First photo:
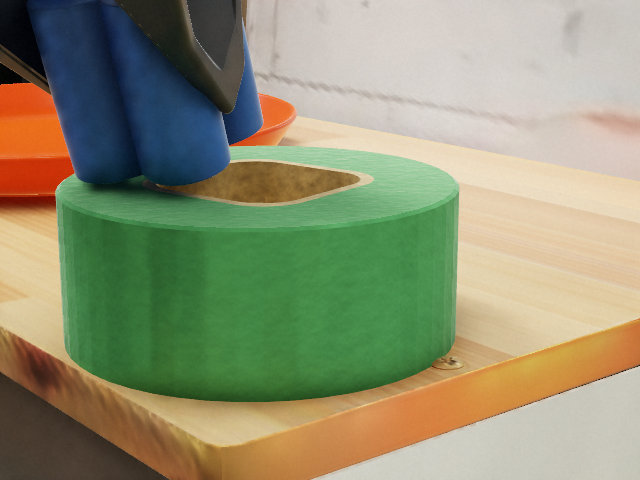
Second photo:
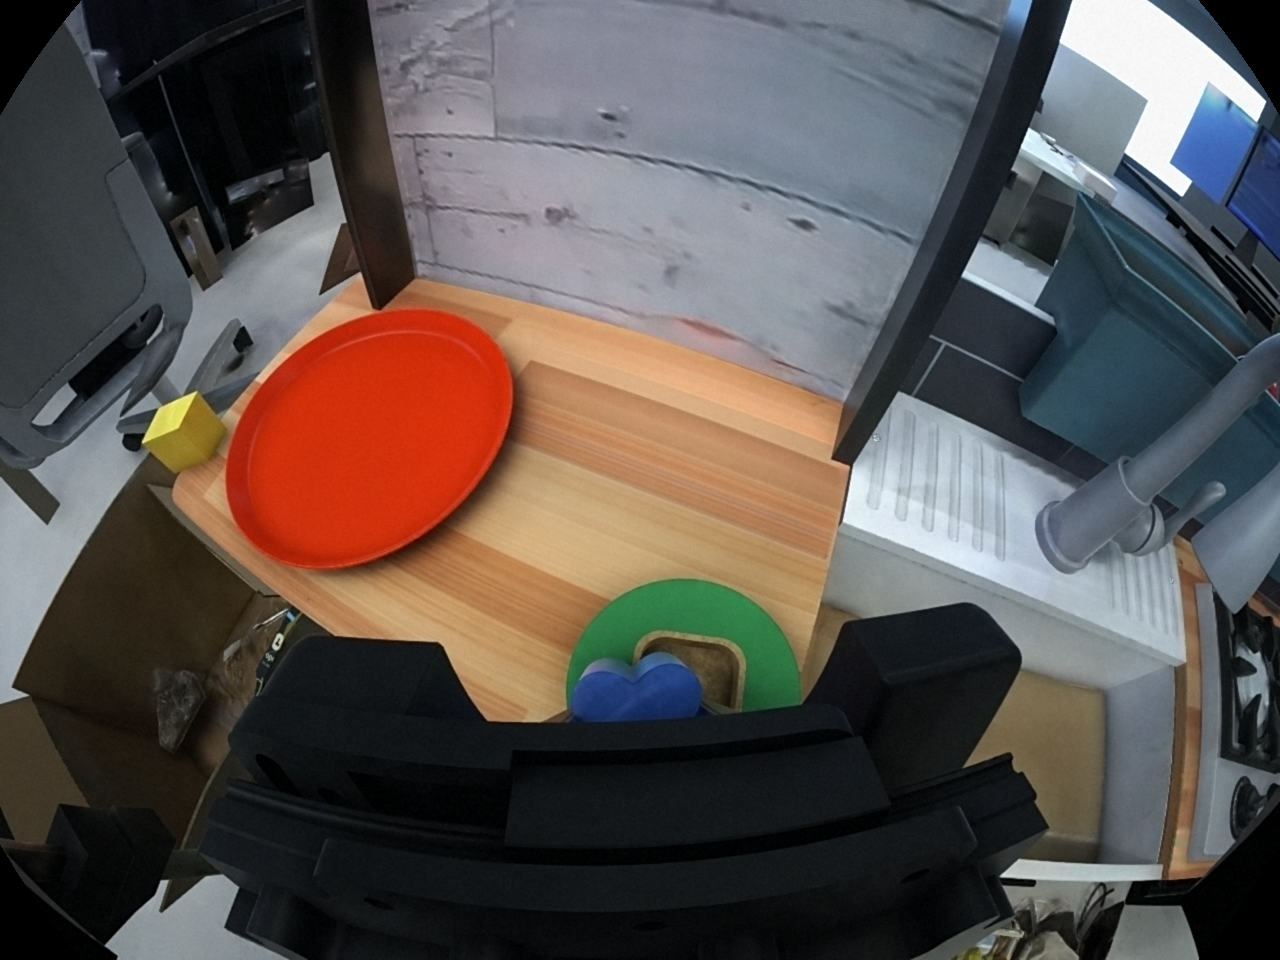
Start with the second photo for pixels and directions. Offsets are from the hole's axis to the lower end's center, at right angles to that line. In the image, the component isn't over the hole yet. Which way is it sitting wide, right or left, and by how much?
Left, 19 mm
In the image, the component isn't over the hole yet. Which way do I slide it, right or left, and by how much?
Right, 19 mm
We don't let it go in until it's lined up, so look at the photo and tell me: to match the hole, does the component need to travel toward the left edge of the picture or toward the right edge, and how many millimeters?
Toward the right edge, 19 mm
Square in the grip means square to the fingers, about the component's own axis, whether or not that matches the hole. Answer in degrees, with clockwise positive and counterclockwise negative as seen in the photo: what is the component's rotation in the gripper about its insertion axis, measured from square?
-3°
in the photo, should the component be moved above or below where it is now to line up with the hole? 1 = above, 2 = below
1
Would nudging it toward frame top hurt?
No
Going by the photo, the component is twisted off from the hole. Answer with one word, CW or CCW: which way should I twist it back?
CW
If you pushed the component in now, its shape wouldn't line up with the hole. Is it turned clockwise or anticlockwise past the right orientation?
It's turned anticlockwise past it.
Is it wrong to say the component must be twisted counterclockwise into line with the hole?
Yes
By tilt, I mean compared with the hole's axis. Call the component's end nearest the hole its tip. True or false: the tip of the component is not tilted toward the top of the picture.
False
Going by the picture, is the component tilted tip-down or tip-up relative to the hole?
tip-up
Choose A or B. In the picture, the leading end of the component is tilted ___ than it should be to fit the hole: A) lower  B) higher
B
